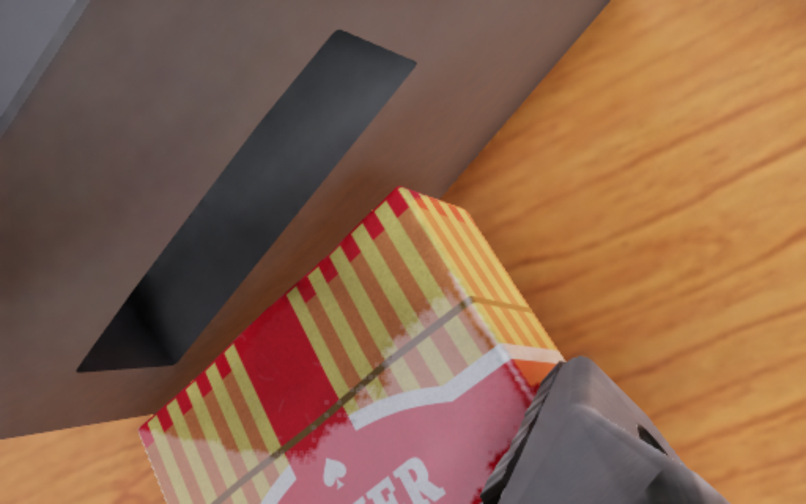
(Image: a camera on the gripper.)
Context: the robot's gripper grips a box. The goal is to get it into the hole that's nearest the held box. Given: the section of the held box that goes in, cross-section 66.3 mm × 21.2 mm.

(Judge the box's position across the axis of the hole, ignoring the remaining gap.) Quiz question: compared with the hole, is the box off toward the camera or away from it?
Away from it
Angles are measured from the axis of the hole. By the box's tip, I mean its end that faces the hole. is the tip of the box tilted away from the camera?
yes
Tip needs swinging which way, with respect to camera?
Toward the camera.
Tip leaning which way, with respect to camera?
Away from the camera.
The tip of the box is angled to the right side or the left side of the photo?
It is angled to the right side.
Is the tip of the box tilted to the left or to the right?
The tip is tilted to the right.
